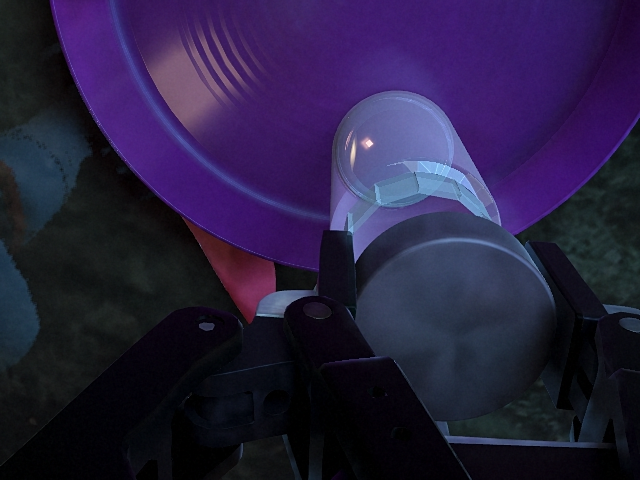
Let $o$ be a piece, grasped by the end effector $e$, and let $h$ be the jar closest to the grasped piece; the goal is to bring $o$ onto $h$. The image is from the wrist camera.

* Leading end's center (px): (441, 301)
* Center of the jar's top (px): (420, 263)
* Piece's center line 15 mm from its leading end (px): (451, 336)
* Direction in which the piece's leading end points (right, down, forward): [0.01, -0.38, 0.92]
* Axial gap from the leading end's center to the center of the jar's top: 9 mm
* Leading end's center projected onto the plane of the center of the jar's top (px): (436, 284)
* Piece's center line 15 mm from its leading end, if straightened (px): (450, 337)
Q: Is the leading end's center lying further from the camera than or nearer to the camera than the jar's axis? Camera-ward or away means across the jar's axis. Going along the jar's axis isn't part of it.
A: Further
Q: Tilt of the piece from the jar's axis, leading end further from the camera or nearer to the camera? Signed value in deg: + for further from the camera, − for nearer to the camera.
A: 1.0
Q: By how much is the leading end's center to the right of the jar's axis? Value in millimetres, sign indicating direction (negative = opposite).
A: 2
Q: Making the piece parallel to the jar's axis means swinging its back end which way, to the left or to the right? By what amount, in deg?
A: Left, 1.1°
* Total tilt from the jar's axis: 1.5°
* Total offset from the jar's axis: 6 mm
